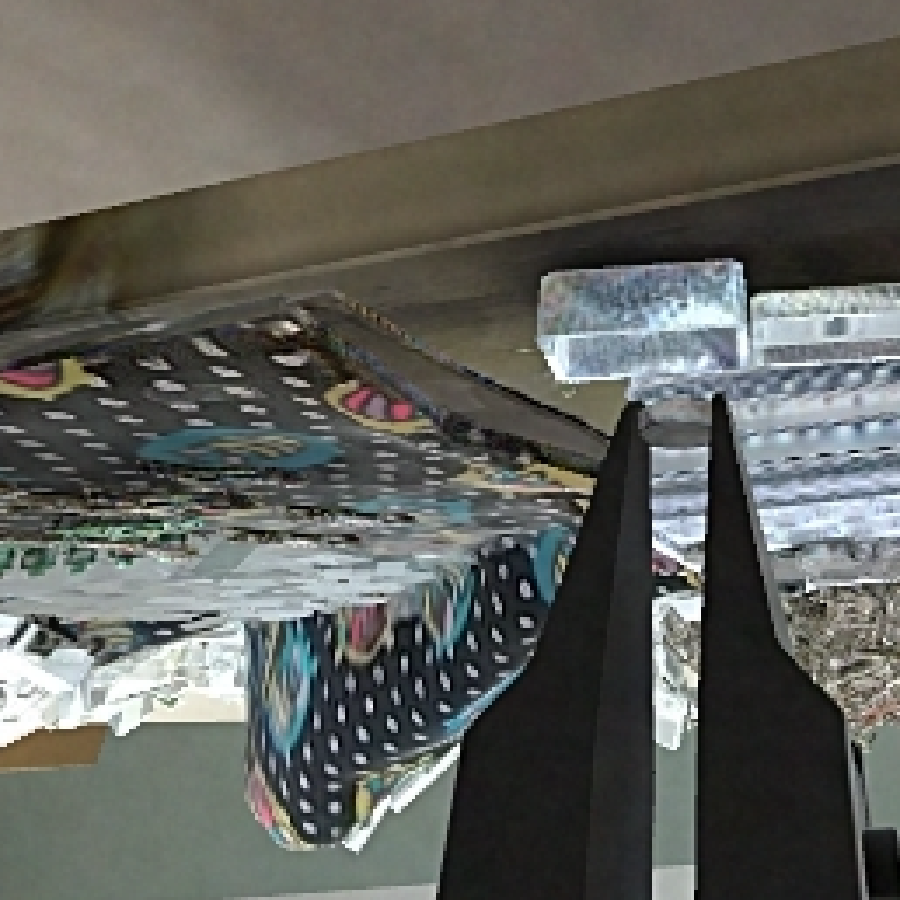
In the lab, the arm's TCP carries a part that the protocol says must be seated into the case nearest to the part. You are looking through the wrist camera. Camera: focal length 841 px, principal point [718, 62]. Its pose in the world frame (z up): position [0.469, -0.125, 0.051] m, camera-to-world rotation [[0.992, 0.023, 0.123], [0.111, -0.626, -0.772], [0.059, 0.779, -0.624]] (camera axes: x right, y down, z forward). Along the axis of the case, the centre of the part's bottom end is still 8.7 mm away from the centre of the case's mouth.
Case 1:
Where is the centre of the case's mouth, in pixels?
[647, 354]
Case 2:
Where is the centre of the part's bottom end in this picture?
[682, 409]
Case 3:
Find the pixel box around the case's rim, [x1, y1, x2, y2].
[545, 326, 739, 379]
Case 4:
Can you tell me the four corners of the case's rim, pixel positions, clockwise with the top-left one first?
[545, 339], [737, 326], [739, 366], [566, 379]
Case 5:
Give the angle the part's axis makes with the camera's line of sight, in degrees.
72
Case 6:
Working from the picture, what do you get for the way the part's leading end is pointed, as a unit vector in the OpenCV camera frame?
[-0.05, -0.76, 0.65]
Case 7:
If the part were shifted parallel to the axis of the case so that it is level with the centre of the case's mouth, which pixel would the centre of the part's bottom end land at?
[680, 341]
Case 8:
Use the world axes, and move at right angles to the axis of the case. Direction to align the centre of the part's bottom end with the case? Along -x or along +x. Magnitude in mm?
4.1 mm -x
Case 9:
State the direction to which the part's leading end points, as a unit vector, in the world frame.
[0.01, -0.03, -1.00]
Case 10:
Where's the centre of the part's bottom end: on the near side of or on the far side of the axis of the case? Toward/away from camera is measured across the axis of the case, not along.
near side
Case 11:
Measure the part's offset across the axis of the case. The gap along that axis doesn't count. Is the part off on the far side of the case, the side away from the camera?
No
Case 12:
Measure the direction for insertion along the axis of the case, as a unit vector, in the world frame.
[0.00, 0.00, -1.00]
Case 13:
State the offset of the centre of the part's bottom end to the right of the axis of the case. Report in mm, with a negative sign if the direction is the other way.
4.4
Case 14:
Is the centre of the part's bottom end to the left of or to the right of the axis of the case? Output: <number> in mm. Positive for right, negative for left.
4.4
